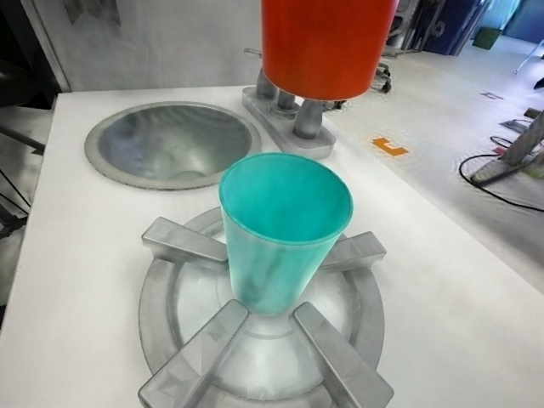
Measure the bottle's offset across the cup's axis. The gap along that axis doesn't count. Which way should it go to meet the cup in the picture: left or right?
Left

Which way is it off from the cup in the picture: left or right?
Right

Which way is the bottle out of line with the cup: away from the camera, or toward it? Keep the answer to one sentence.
It is out of line away from the camera.

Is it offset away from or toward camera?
Away

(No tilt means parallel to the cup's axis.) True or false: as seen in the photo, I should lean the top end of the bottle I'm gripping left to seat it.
False

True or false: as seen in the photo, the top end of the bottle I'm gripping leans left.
True

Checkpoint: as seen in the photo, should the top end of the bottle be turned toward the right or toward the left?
right

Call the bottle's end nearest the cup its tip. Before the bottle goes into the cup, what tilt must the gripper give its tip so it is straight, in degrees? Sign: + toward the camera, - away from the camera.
+7.0°

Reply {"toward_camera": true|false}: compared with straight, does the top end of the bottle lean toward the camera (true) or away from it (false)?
{"toward_camera": true}

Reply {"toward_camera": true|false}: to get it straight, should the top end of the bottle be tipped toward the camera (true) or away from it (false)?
{"toward_camera": false}
